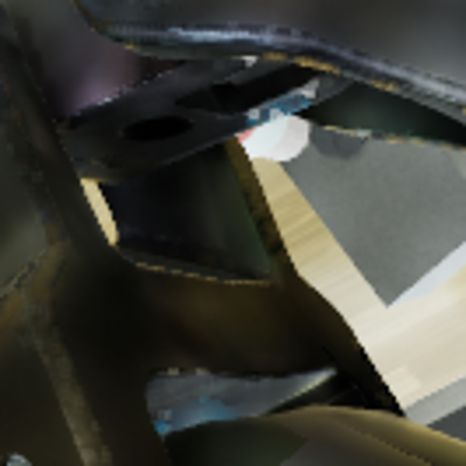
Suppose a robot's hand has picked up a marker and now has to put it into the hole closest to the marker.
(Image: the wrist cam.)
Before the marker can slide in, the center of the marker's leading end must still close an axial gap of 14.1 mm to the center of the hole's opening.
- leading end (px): x=304, y=141
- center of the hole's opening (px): x=338, y=127
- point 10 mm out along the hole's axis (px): x=317, y=123
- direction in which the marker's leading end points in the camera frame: [0.57, 0.29, 0.77]
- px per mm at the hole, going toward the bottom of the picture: 5.0
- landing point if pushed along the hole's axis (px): x=335, y=144

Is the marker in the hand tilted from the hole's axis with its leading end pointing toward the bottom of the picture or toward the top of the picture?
down

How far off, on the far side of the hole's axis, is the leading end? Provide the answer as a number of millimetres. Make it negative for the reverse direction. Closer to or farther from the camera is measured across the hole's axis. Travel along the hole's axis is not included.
0.3

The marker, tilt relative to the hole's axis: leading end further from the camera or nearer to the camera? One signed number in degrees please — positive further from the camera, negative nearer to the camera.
-5.5

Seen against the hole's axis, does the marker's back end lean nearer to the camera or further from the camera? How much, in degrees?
5.5° further

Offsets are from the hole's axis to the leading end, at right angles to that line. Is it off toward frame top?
No

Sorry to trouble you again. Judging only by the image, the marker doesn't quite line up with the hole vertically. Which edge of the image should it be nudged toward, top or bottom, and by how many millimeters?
Top, 3.6 mm
